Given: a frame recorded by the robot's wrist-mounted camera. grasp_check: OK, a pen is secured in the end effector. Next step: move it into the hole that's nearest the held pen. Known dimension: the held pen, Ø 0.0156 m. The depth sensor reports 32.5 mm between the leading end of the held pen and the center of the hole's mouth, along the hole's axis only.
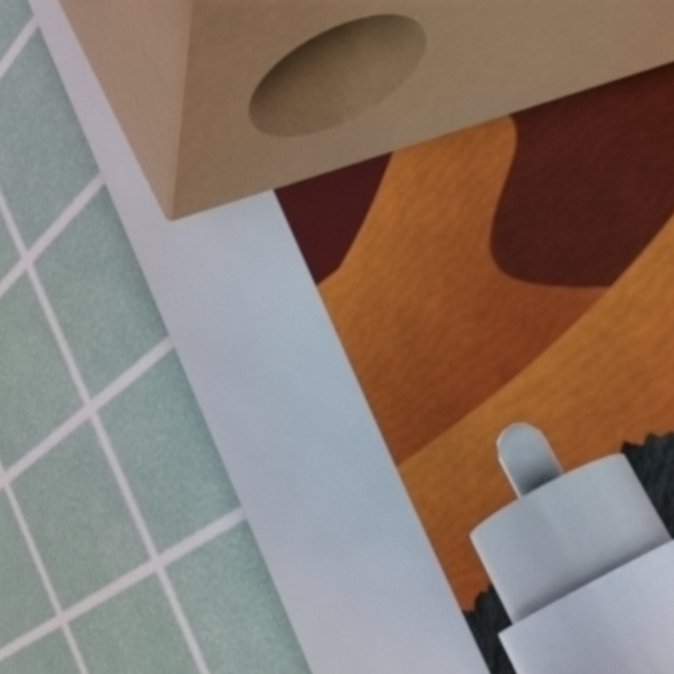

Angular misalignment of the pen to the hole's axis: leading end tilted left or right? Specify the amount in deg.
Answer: 0°

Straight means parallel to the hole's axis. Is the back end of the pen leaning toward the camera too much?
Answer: Yes

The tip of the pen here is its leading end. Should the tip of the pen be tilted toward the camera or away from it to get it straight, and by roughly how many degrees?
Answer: Toward the camera, 9°

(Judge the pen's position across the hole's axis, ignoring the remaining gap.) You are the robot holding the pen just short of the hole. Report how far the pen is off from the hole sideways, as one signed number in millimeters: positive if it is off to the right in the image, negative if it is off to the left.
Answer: -1 mm

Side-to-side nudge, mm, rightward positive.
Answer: 1 mm

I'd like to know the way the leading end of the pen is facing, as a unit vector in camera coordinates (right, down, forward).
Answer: [-0.45, -0.84, 0.30]

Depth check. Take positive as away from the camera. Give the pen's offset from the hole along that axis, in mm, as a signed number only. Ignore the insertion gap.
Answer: -2

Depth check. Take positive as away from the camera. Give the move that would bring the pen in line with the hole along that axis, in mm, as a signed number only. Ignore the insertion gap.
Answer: +2

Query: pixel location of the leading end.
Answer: [510, 426]

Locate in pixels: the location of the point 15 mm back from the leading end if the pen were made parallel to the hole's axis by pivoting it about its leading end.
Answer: [605, 603]

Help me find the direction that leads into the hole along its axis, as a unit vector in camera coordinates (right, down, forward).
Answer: [-0.47, -0.87, 0.15]

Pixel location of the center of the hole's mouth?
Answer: [339, 79]

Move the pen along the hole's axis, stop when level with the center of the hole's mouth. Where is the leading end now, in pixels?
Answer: [323, 76]
